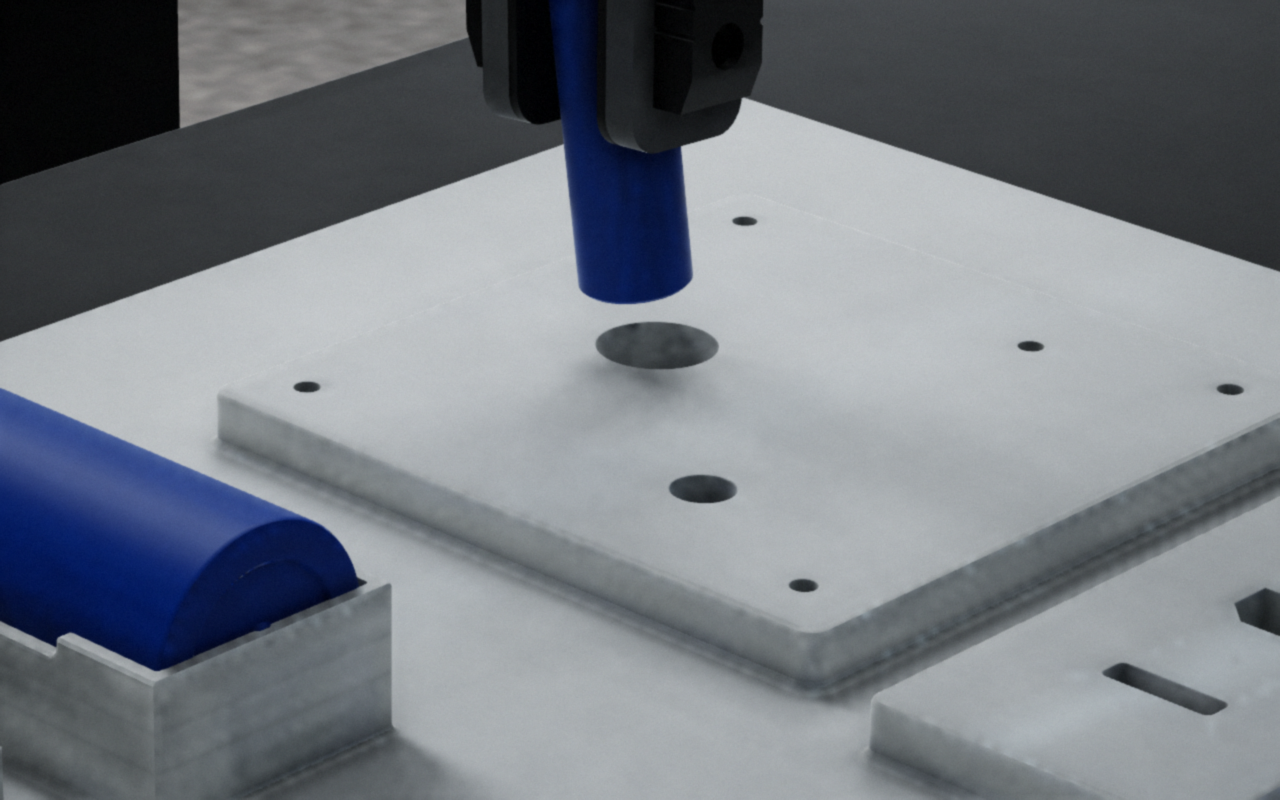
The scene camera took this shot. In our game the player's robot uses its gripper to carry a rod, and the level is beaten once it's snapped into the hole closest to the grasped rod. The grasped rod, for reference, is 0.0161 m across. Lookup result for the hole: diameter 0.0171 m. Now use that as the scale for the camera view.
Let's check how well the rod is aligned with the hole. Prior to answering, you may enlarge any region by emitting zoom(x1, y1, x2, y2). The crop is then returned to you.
zoom(410, 40, 830, 460)
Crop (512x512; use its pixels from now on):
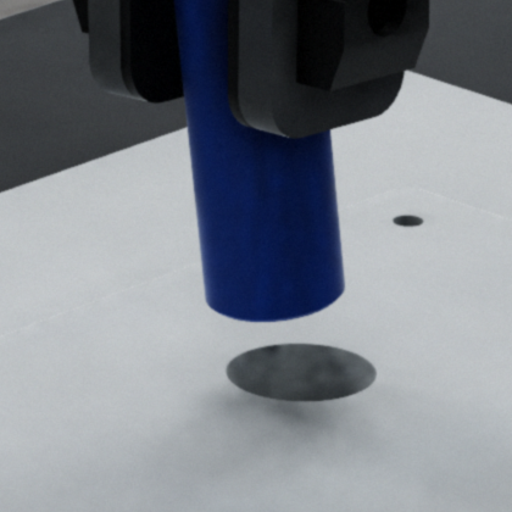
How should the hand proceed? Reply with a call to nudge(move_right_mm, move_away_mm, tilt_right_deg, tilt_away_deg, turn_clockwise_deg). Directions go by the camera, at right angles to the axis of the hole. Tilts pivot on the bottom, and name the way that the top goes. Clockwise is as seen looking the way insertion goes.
nudge(3.2, 1.8, 6, 2, 0)
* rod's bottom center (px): [275, 295]
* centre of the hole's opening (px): [301, 371]
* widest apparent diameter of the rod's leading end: 140 px
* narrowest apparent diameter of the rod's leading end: 55 px
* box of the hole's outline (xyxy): [227, 343, 374, 400]
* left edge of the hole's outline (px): [226, 369]
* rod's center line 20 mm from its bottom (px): [259, 134]
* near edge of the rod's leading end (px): [274, 323]
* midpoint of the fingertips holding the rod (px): [246, 37]
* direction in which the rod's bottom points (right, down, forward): [0.09, 0.91, 0.42]
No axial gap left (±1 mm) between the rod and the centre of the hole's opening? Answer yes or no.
no
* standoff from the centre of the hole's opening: 10.1 mm
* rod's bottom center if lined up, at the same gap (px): [303, 290]
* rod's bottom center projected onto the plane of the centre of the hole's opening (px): [273, 376]
